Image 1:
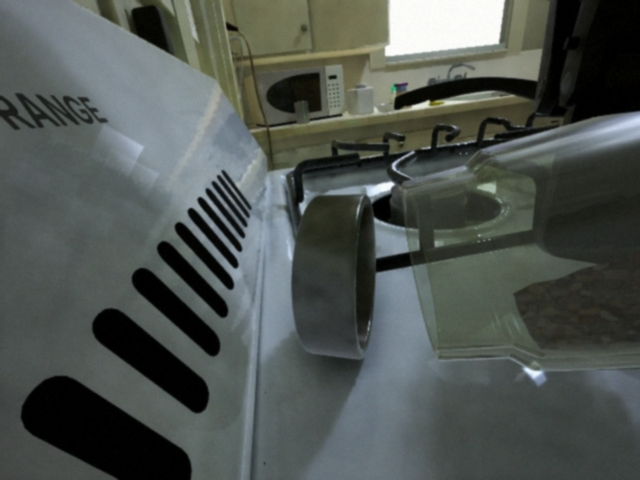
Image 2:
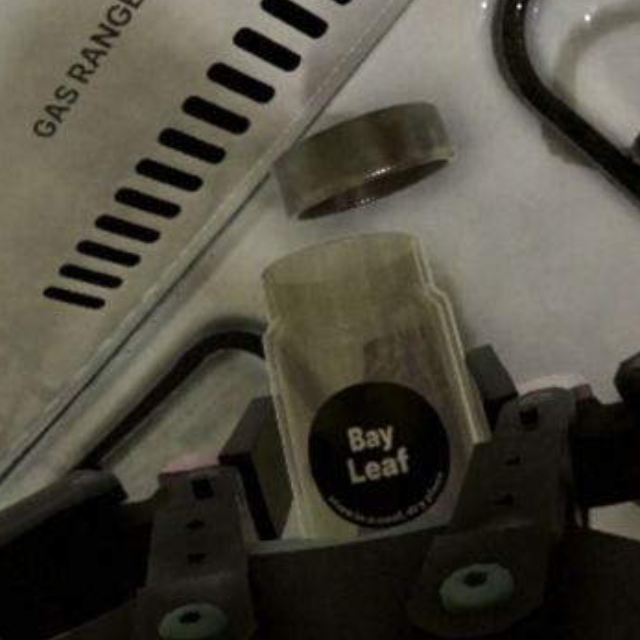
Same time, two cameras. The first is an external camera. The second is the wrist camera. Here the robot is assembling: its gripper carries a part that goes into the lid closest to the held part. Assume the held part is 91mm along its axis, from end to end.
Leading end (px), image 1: [421, 267]
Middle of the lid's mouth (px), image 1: [367, 274]
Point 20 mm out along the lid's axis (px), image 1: [446, 278]
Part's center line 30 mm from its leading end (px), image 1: [593, 240]
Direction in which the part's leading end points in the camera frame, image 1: [-0.91, 0.20, 0.37]
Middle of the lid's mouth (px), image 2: [373, 191]
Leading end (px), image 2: [341, 260]
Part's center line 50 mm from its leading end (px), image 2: [391, 470]
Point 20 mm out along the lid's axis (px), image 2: [402, 268]
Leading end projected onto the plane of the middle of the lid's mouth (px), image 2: [322, 208]
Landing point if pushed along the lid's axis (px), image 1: [360, 265]
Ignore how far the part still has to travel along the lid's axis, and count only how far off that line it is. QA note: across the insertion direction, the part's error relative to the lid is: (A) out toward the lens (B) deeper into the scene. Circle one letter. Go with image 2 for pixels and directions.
A
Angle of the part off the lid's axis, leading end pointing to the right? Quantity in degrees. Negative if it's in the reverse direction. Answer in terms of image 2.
6
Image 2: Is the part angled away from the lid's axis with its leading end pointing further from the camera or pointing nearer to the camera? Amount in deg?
Further, 12°
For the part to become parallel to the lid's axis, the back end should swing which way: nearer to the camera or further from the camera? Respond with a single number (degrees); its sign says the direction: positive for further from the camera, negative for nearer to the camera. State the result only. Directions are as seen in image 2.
12
